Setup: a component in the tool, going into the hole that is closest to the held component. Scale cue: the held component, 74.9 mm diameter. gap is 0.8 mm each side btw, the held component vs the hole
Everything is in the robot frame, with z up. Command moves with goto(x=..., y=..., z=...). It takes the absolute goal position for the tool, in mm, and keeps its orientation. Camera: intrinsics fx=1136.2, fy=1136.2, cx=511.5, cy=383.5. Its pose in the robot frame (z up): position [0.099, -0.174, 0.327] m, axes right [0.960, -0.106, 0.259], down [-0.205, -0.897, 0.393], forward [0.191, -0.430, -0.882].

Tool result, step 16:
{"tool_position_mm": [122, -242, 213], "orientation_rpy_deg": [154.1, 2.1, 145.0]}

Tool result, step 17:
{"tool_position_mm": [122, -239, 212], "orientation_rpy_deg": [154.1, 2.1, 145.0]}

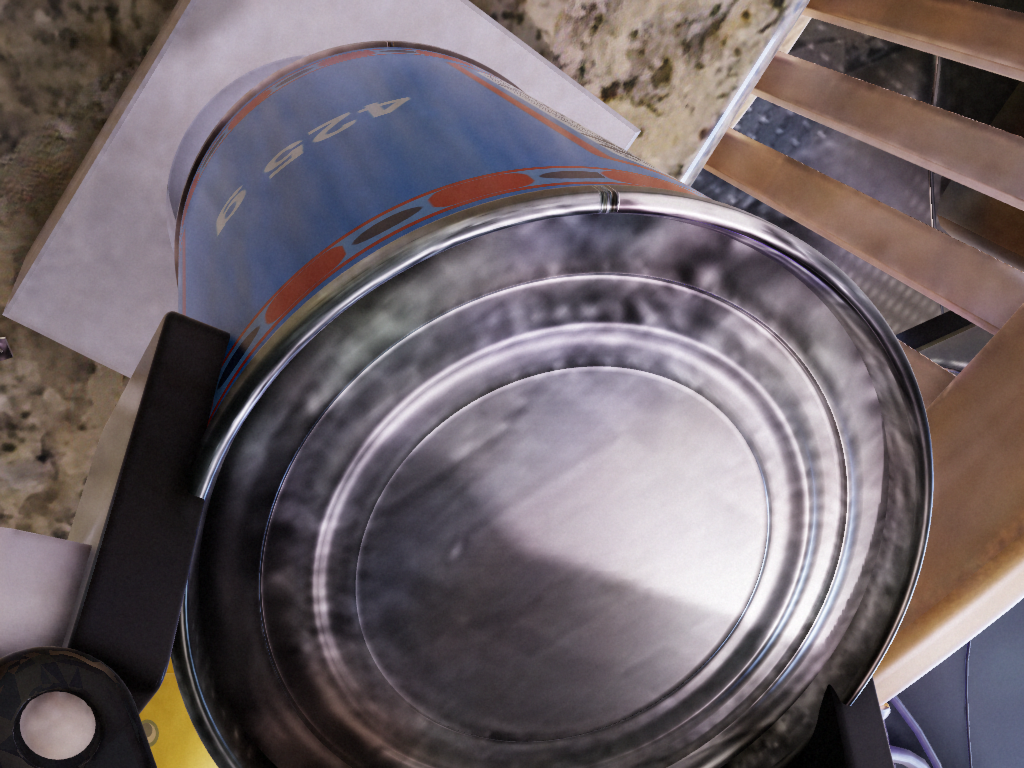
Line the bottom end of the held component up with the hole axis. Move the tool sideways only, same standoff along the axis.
goto(x=118, y=-252, z=212)
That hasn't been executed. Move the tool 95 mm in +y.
goto(x=122, y=-144, z=212)
